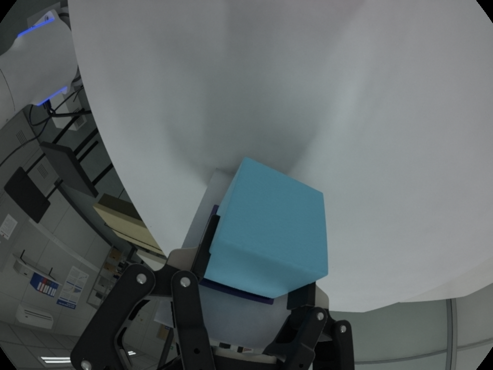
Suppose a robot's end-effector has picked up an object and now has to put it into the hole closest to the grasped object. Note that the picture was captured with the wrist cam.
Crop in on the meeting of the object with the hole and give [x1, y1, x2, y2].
[140, 190, 300, 350]
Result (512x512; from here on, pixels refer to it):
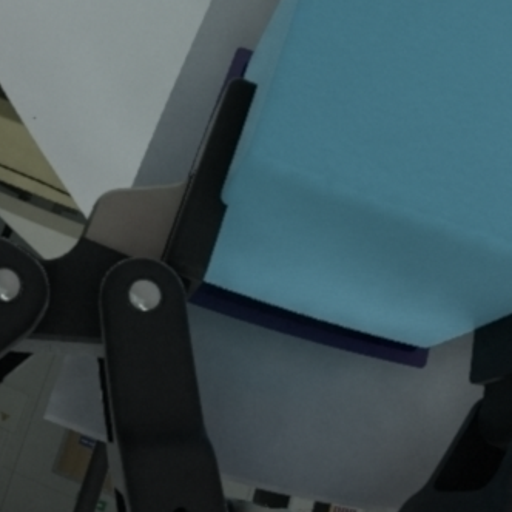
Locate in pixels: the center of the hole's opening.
[325, 203]
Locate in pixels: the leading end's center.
[333, 199]
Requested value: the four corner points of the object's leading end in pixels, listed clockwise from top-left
[251, 56], [453, 137], [427, 349], [174, 271]
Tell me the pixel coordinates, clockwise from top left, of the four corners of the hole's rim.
[246, 60], [453, 135], [415, 353], [166, 279]
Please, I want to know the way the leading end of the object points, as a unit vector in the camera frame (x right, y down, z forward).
[-0.37, 0.62, 0.69]
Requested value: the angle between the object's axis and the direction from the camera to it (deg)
31.1
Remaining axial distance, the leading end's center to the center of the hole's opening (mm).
6.1 mm
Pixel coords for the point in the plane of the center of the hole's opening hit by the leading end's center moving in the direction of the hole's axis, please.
[326, 206]
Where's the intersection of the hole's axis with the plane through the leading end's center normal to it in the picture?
[333, 196]
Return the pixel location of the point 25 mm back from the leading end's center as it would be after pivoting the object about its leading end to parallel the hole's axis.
[369, 163]
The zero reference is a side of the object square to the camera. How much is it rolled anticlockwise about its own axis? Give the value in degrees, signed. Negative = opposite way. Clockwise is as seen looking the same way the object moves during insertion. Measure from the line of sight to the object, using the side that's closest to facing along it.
28.6
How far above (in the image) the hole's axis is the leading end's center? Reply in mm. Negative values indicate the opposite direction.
-0.6
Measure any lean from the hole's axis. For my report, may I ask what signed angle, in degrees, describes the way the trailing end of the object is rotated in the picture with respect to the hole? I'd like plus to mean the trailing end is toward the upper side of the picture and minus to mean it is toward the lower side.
+5.0°
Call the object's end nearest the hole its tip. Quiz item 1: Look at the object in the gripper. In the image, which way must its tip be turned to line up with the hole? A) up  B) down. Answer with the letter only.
A
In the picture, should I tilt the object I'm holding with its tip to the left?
No
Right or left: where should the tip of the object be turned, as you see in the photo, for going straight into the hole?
right
